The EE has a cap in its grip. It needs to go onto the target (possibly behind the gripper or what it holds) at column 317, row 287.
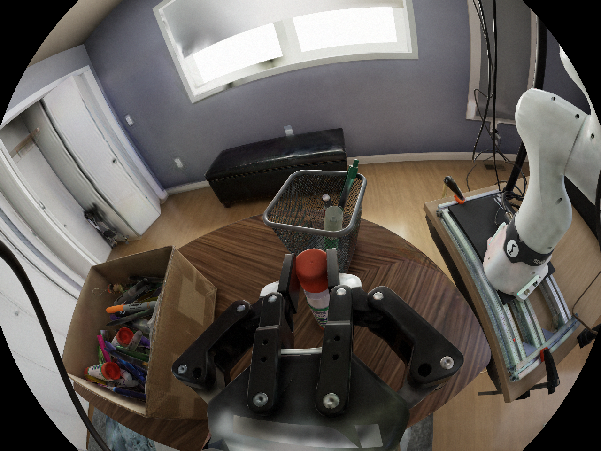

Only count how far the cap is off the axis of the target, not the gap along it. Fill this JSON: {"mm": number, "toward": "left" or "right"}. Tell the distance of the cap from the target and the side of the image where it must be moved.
{"mm": 2, "toward": "left"}
